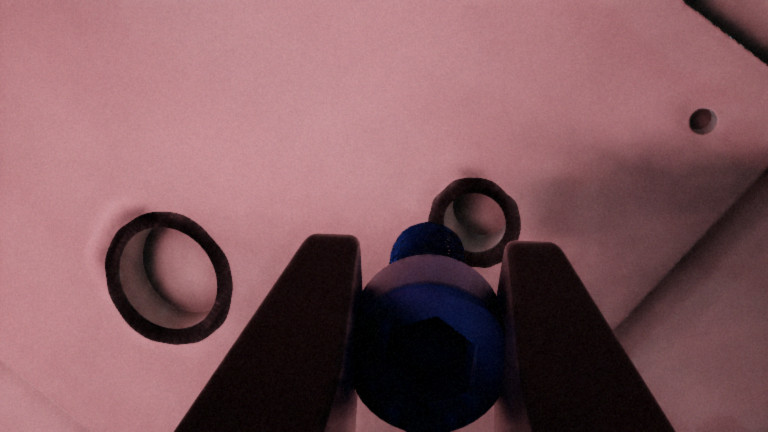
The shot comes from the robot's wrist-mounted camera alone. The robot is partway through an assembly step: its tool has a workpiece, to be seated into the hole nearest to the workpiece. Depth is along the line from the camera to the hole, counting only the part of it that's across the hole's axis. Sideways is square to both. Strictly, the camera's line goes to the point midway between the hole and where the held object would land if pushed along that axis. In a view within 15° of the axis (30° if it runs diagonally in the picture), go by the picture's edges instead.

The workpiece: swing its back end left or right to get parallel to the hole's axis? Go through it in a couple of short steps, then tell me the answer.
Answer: Leading end at (428, 256)
20 mm back along its center line: (428, 323)
If it were straight, that would be at (388, 324)
The difference has a component of 34.8 px right
At about 11.73 px/mm, that's 34.8 / 11.73 = 3.0 mm
Its back end leans asin(3.0 / 20) = 9° that way, so its leading end points left
So: left

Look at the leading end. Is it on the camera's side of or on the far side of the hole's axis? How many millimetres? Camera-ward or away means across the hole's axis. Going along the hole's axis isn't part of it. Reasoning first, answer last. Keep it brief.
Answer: Leading end at (428, 256), hole at (474, 223)
Gap along the axis ≈ 26.4 mm
Pushed straight in, it lands at (459, 201)
Its miss has a component of 13.5 px towards the camera
Scale that way ≈ 6.86 px/mm
Offset = 13.5 / 6.86 = 2.0 mm
So: camera's side, 2.0 mm

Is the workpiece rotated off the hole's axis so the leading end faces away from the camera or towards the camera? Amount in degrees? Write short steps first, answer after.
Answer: Leading end at (428, 256)
20 mm back along its center line: (428, 323)
If it were straight, that would be at (388, 324)
The difference has a component of 17.7 px towards the camera
At about 10.68 px/mm, that's 17.7 / 10.68 = 1.7 mm
Its back end leans asin(1.7 / 20) = 5° that way, so its leading end points away from the camera
So: away, 5°
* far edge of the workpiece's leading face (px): (412, 288)
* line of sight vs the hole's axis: 16°
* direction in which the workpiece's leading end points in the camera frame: [0.05, -0.24, 0.97]
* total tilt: 10°
